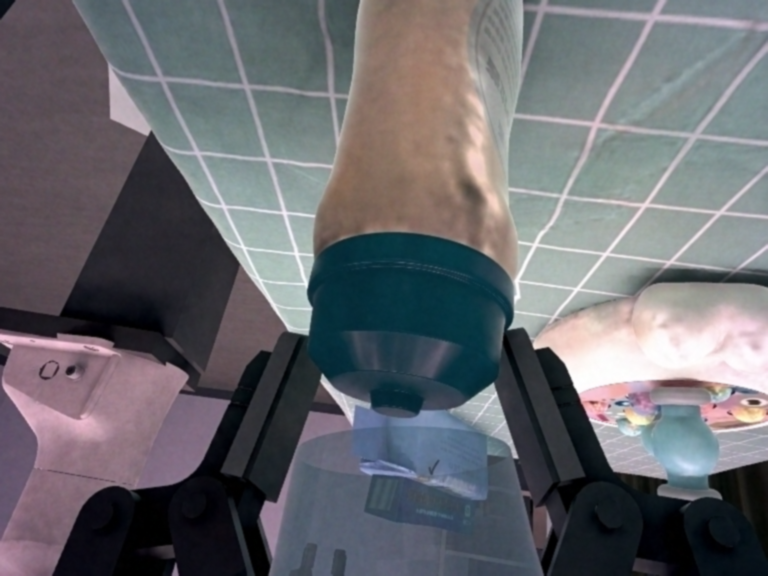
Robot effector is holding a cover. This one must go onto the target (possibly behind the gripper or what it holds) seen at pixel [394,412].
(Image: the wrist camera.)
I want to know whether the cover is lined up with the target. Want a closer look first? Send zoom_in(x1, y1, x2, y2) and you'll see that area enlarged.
zoom_in(240, 276, 540, 576)
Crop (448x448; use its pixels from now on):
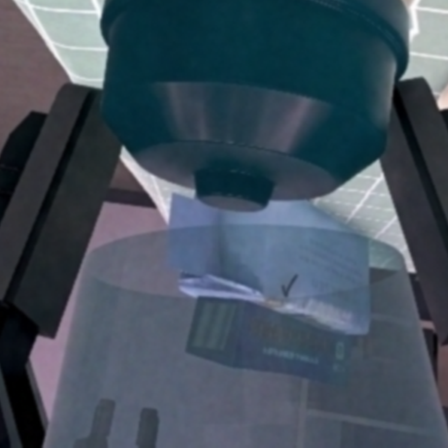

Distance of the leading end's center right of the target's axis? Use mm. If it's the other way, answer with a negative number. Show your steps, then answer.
Leading end at (242, 268), target at (230, 204)
Gap along the axis ≈ 7.2 mm
Pushed straight on, it lands at (248, 220)
Its miss has a component of 20.6 px right
Scale that way ≈ 6.71 px/mm
Offset = 20.6 / 6.71 = 3.1 mm
Answer: 3.1

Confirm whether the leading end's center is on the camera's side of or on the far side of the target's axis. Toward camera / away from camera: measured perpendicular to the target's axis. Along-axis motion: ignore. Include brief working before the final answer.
Leading end at (242, 268), target at (230, 204)
Gap along the axis ≈ 7.2 mm
Pushed straight on, it lands at (248, 220)
Its miss has a component of 13.4 px away from the camera
Scale that way ≈ 1.43 px/mm
Offset = 13.4 / 1.43 = 9.4 mm
Answer: far side

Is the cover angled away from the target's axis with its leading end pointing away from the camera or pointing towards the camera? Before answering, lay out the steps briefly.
If it were straight, the cover would be seen about 82° from end-on
It's seen about 78° from end-on
Its rear end leans 82 - 78 = 4° towards the camera, so its leading end points away from the camera
Answer: away

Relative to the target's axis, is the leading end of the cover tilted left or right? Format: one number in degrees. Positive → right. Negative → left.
-9

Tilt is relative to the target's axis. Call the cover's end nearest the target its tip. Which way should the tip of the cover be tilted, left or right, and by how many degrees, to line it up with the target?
Right, 9 degrees

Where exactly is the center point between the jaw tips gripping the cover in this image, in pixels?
(242, 102)

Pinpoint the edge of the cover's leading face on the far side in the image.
(238, 299)

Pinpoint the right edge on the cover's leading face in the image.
(401, 269)

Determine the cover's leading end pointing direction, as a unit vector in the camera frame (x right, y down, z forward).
[0.00, -0.85, 0.52]

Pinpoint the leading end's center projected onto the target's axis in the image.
(222, 255)

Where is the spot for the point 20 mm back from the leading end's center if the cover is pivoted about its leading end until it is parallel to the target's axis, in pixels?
(223, 418)
